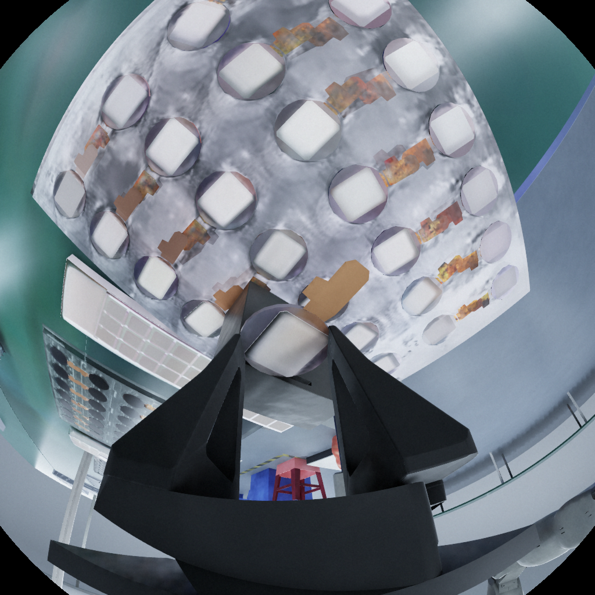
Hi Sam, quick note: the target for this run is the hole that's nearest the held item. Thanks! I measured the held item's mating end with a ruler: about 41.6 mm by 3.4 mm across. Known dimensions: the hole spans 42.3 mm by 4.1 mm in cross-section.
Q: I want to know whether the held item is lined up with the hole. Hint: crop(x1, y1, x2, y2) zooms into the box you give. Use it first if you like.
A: crop(120, 150, 450, 480)
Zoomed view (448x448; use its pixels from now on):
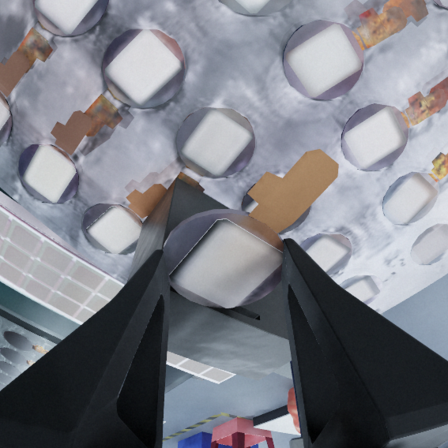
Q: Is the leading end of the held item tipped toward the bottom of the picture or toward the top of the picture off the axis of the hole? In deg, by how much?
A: down, 2°
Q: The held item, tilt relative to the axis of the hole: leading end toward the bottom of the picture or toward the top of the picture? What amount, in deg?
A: down, 2°
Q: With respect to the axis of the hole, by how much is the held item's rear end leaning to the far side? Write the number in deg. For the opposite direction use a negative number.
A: 0
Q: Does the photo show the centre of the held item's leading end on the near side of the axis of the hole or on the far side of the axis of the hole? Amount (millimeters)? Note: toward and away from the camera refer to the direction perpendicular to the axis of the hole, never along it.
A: near side, 19.7 mm
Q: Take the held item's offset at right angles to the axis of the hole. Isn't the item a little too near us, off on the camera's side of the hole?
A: Yes
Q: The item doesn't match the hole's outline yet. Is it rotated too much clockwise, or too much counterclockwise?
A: It's rotated too much clockwise.
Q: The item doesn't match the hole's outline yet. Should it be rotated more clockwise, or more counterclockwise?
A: It should be rotated more counterclockwise.
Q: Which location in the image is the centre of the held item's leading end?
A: [192, 299]
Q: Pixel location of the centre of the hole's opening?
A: [221, 301]
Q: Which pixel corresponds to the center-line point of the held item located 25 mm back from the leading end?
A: [231, 256]
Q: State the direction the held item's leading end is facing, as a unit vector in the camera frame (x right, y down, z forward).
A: [-0.58, 0.70, 0.41]
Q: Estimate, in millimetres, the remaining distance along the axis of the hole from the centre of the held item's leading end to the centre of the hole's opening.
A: 6.7 mm
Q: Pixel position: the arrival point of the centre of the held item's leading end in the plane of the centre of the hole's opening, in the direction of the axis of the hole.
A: [182, 308]
